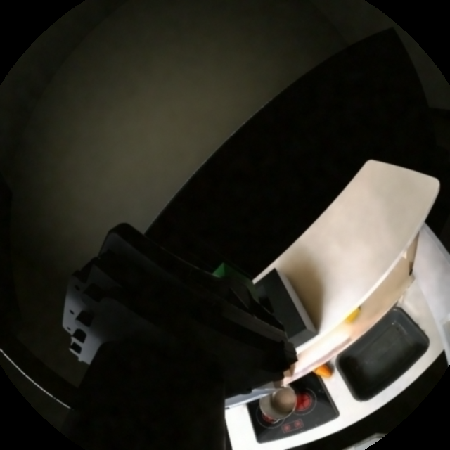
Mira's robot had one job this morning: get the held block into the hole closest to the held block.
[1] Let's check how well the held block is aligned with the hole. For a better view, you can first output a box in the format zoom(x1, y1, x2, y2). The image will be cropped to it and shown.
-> zoom(210, 250, 320, 360)
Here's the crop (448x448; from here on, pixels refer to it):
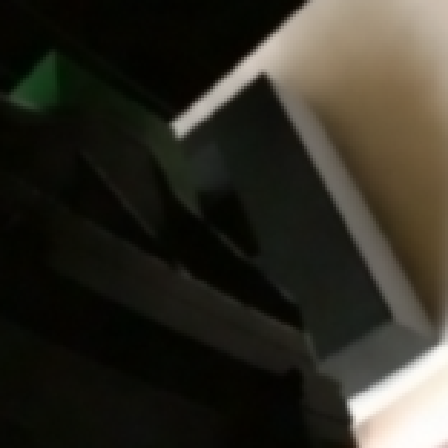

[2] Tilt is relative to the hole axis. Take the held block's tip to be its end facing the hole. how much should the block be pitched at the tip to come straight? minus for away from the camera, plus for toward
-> -9.3°

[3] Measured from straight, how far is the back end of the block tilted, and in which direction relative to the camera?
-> 9.3°, away from the camera

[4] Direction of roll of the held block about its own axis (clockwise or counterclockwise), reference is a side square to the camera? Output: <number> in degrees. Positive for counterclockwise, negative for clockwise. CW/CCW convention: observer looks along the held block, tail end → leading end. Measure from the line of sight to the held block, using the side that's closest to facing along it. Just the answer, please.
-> -30.6
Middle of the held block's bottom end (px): (150, 209)
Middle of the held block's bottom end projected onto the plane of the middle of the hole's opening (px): (211, 242)

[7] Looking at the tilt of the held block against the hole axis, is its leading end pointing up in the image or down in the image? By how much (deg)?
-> Down, 0.2°
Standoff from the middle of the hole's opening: 24.6 mm

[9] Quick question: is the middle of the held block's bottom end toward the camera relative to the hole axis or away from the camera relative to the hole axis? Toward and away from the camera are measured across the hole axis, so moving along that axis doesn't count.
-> Toward

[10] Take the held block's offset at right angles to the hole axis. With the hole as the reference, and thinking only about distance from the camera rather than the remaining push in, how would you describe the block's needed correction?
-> Further from the camera
